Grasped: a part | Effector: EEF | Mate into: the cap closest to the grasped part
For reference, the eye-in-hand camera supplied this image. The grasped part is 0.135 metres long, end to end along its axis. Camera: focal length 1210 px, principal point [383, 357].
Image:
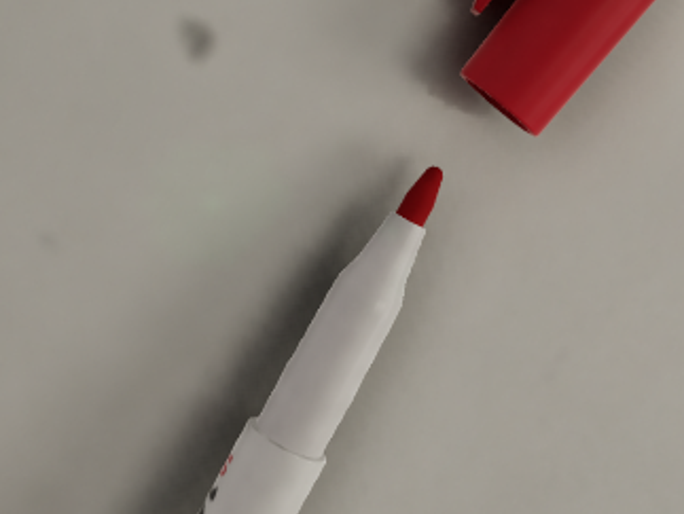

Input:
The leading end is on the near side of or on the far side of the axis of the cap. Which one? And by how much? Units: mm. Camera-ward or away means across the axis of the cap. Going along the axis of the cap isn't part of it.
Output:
Can't tell exactly from this view: probably between 5 mm to the near side and 10 mm to the far side. A closer look or another angle would help.

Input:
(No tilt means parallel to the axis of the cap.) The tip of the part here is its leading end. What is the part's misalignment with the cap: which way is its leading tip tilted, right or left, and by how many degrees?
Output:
Left, 11 degrees
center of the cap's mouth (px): [497, 105]
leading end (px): [438, 166]
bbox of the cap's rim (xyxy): [464, 77, 530, 134]
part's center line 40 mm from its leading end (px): [268, 474]
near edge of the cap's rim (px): [499, 103]
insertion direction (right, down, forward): [0.64, -0.76, -0.15]
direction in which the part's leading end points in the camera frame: [0.48, -0.86, -0.16]
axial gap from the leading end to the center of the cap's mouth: 9 mm
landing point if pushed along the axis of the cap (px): [491, 102]
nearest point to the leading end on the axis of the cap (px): [443, 171]
